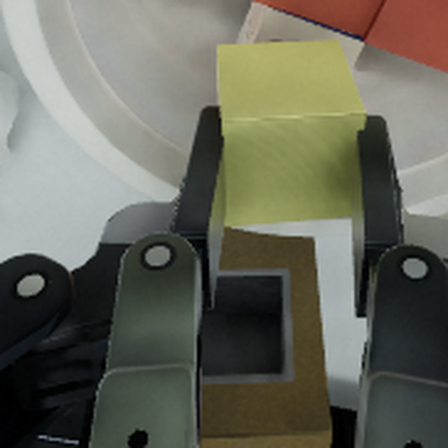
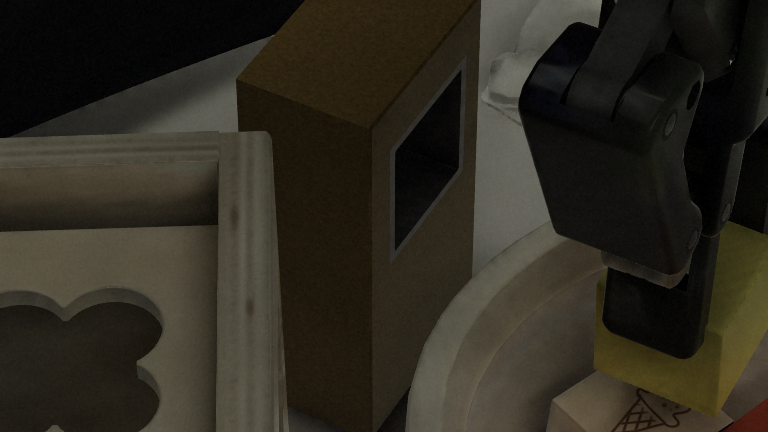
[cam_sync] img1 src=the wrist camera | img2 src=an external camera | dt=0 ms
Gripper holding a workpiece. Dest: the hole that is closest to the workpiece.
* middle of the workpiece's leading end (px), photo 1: [282, 177]
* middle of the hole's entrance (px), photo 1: [228, 322]
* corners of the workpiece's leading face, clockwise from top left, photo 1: [218, 141], [331, 134], [355, 217], [224, 228]
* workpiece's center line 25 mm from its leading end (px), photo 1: [285, 94]
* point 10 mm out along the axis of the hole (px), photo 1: [227, 299]
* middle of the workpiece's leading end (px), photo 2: [623, 280]
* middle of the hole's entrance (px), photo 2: [428, 160]
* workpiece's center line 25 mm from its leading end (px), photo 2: [727, 321]
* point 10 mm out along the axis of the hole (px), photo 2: [466, 174]
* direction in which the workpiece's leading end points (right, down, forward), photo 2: [-0.88, -0.35, 0.34]
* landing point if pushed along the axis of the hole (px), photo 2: [399, 194]
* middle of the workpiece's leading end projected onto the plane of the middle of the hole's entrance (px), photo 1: [276, 323]

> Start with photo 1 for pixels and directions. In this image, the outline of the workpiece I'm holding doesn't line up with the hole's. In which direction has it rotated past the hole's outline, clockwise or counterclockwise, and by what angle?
Counterclockwise, 5°.

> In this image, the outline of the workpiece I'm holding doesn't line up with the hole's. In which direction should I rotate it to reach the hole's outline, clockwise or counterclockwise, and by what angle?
Clockwise, 5°.

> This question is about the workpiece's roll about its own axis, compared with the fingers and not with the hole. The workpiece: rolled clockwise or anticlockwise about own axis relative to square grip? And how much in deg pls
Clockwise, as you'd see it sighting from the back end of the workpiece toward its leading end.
anticlockwise, 10°

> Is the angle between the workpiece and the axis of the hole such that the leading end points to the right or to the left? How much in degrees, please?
0°

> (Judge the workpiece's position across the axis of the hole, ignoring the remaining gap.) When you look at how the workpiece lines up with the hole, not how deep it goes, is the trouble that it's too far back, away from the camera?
No

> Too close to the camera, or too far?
Too close.

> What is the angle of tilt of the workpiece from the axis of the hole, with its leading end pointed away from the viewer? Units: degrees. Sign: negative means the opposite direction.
0

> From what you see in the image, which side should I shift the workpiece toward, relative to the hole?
The left
